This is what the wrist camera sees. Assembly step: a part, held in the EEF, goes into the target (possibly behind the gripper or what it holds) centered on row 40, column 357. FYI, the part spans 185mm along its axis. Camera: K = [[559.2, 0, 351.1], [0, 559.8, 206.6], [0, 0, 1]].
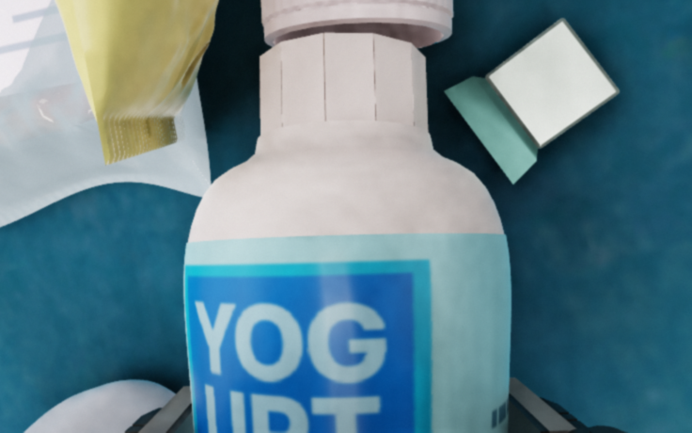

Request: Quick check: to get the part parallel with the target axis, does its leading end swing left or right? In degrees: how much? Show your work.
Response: Leading end at [342, 64]
50 mm back along its center line: [348, 295]
If it were straight, that would be at [350, 287]
The difference has a component of 2.0 px left
At about 4.55 px/mm, that's 2.0 / 4.55 = 0.4 mm
Its tail end leans asin(0.4 / 50) = 0° that way
Answer: 0 degrees

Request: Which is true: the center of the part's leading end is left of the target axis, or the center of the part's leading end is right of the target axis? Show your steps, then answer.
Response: Leading end at [342, 64], target at [357, 40]
Gap along the axis ≈ 5.3 mm
Pushed straight in, it lands at [341, 39]
Its miss has a component of 16.8 px left
Scale that way ≈ 4.54 px/mm
Offset = 16.8 / 4.54 = 3.7 mm
Answer: Left

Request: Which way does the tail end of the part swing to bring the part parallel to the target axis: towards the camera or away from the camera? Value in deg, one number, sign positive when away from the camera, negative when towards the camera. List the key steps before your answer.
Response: If it were straight, the part would be seen about 82° from end-on
It's seen about 71° from end-on
Its tail end leans 82 - 71 = 11° towards the camera, so its leading end points away from the camera
Answer: 11

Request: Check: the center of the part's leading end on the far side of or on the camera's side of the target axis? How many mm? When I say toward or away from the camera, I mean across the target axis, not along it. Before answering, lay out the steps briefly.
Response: Leading end at [342, 64], target at [357, 40]
Gap along the axis ≈ 5.3 mm
Pushed straight in, it lands at [341, 39]
Its miss has a component of 2.3 px towards the camera
Scale that way ≈ 0.87 px/mm
Offset = 2.3 / 0.87 = 2.6 mm
Answer: Camera's side, 2.6 mm

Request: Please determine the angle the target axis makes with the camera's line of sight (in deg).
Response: 80 degrees

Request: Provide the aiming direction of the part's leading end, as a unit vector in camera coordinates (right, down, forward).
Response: [-0.03, -1.00, 0.09]
